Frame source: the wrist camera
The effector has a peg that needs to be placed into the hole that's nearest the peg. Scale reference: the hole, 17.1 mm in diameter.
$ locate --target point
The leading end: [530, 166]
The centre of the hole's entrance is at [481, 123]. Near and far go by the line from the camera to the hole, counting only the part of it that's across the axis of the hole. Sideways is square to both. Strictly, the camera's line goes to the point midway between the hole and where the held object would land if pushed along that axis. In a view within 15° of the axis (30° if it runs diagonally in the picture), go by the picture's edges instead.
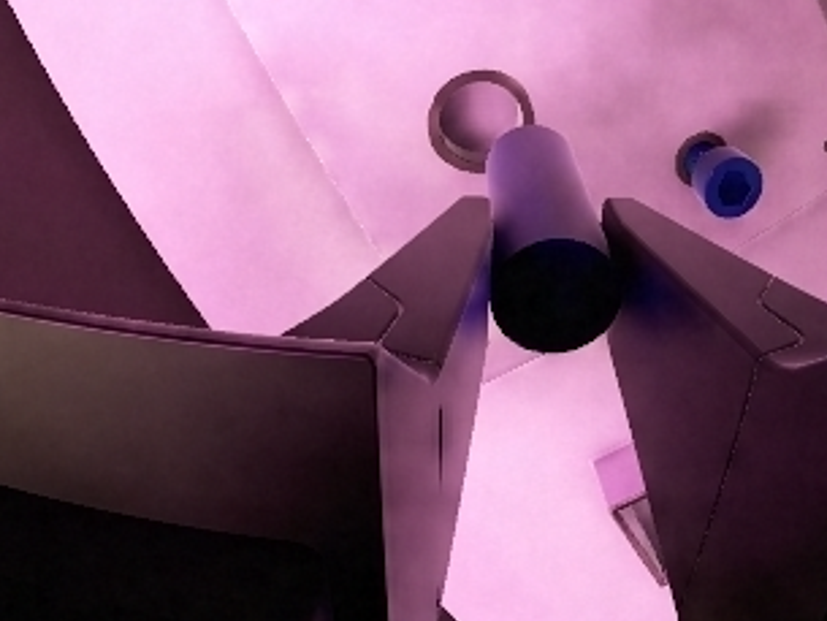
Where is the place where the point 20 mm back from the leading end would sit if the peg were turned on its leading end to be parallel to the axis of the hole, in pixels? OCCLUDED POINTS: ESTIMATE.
[549, 207]
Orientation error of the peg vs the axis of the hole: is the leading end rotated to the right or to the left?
right
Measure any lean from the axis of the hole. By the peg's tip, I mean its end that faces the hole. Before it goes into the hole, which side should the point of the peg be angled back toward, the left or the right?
It should be angled back toward the left.
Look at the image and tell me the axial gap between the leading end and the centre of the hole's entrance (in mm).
21.2
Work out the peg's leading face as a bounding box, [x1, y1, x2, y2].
[485, 123, 575, 208]
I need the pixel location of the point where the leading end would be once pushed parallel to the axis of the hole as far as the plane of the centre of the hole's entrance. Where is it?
[515, 134]
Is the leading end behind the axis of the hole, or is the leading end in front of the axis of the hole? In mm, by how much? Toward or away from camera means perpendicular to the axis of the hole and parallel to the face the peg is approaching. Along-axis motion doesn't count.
5.0 mm behind
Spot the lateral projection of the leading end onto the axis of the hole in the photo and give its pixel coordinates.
[491, 154]
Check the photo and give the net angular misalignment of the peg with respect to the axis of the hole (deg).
4.4
